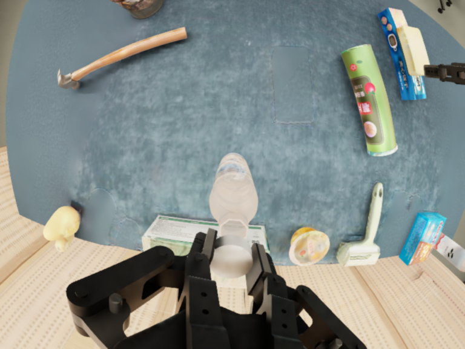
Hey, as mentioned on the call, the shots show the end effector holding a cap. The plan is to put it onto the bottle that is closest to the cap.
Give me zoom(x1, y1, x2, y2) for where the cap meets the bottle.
zoom(180, 200, 280, 300)
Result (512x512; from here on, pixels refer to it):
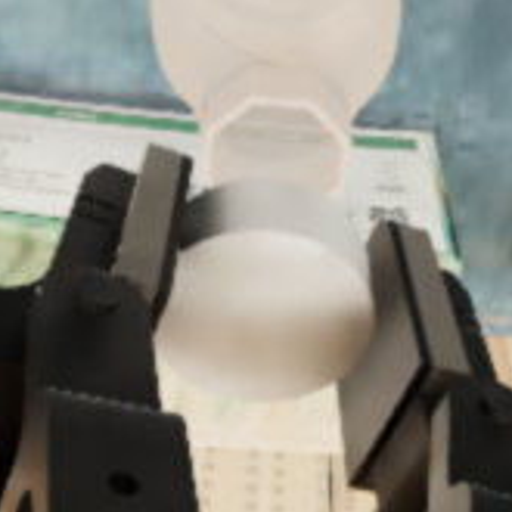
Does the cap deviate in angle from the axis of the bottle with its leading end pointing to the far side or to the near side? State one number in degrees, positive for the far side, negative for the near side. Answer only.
1.7
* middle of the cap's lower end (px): [261, 266]
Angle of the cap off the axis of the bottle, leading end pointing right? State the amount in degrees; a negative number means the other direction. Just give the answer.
0.1
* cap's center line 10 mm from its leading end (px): [260, 308]
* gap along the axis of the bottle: 20.9 mm
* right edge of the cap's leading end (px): [367, 267]
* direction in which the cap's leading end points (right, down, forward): [0.01, -0.24, 0.97]
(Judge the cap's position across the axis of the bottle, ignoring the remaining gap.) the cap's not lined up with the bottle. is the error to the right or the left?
to the left
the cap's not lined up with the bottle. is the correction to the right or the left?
to the right
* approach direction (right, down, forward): [0.01, -0.27, 0.96]
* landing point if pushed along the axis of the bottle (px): [263, 188]
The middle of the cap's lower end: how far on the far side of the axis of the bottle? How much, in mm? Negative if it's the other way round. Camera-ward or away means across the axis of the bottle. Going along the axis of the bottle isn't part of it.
5.1
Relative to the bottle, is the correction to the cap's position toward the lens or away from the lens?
Toward the lens
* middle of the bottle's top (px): [275, 162]
